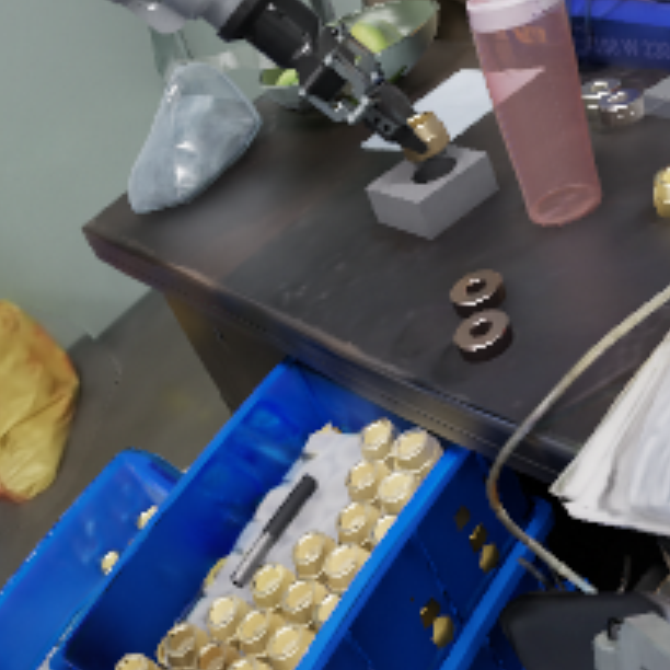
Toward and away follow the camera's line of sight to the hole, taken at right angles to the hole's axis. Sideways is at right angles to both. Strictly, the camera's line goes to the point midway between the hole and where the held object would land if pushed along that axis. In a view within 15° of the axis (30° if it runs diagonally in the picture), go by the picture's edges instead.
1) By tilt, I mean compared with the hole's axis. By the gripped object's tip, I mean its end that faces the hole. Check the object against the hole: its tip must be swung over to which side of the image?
Left
